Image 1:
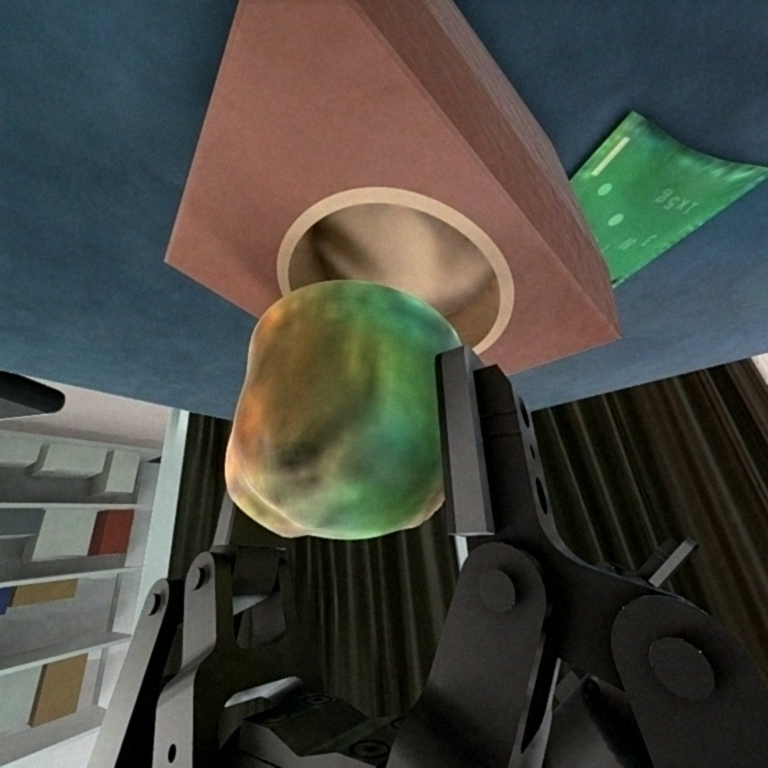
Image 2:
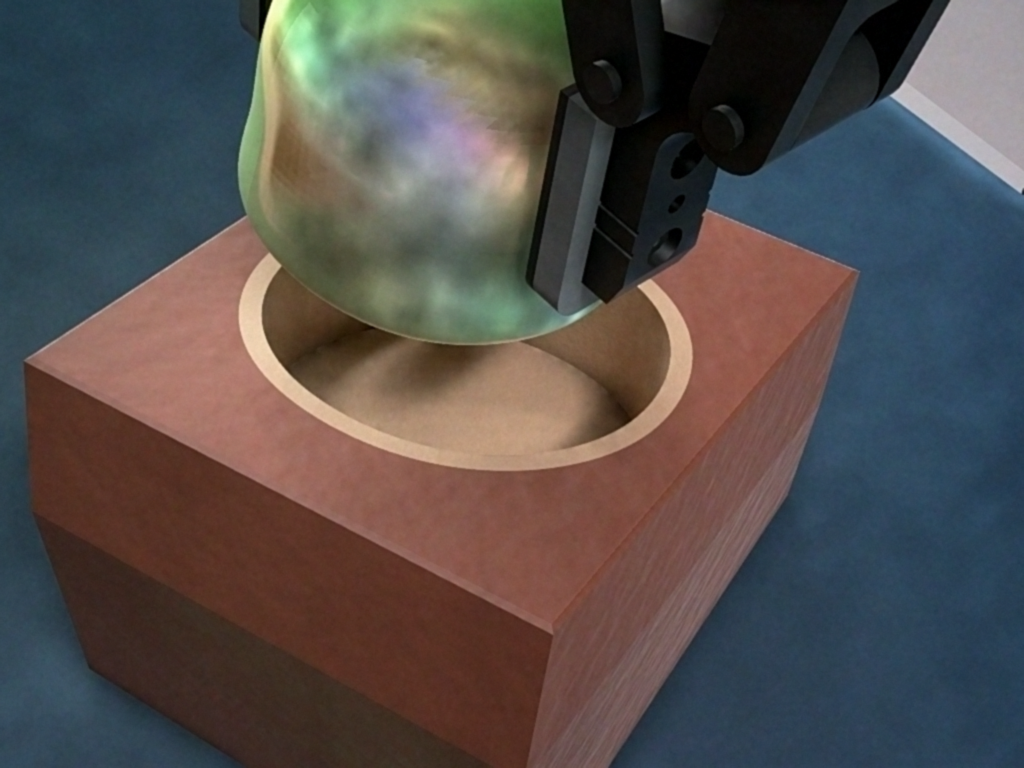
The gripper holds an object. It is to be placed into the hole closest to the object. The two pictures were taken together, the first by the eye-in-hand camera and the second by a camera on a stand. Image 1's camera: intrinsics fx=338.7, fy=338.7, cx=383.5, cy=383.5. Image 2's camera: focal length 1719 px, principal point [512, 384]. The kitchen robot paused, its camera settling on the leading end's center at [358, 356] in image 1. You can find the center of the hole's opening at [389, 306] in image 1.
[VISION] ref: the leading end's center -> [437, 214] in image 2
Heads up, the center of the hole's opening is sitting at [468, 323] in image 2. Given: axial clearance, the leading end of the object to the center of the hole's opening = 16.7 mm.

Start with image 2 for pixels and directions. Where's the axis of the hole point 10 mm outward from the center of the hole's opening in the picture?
[475, 271]
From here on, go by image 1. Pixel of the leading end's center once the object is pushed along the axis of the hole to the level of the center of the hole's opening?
[371, 315]
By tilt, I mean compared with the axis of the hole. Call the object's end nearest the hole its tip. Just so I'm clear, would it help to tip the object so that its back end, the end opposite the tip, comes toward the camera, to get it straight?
No
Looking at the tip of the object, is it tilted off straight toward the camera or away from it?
Away
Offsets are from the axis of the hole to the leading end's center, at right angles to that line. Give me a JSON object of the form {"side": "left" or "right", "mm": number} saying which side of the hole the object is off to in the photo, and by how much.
{"side": "left", "mm": 4.6}
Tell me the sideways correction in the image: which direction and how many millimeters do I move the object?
Right, 4.6 mm
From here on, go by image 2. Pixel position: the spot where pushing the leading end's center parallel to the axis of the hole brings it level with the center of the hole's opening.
[427, 301]
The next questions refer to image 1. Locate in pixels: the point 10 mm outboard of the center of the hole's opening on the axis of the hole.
[382, 330]
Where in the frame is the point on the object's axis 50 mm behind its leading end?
[335, 535]
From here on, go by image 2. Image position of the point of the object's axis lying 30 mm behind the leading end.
[472, 56]
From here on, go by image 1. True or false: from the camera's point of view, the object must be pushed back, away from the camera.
False
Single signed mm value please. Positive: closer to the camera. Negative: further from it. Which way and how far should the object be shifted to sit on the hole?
7.0
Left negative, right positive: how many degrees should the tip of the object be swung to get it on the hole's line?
8°
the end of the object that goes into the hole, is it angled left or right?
left
